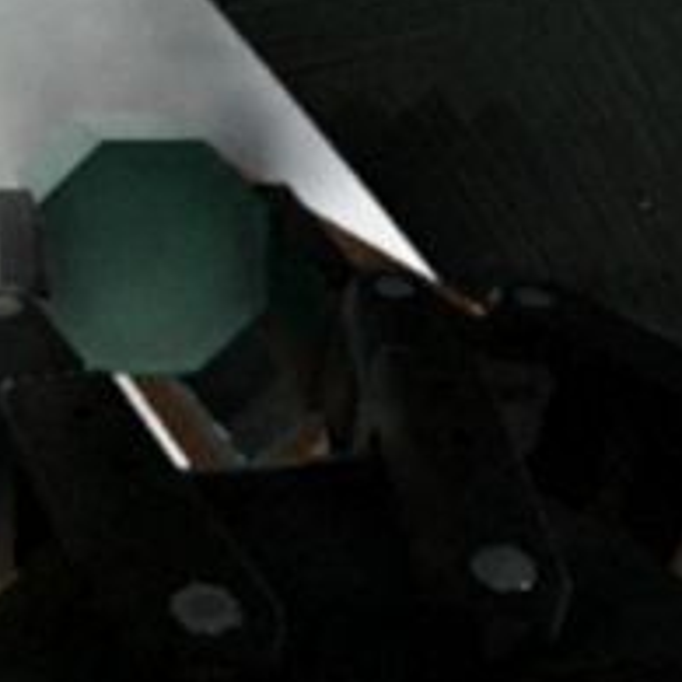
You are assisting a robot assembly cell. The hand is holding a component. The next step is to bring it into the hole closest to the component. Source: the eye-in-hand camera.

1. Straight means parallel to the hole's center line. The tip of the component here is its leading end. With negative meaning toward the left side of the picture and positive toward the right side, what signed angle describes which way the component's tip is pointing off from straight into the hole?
+6°
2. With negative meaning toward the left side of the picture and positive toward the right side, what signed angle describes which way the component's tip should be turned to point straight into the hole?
-6°
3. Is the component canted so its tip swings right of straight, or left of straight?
Right
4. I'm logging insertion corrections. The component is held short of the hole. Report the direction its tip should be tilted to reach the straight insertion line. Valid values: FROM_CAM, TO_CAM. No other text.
FROM_CAM
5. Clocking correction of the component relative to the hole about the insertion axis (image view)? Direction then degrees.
CCW 3 deg
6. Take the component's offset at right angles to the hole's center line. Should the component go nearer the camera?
No
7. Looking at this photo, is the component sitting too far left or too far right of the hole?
It's sitting too far left.
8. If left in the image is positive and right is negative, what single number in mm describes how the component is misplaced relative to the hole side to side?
+6.0 mm
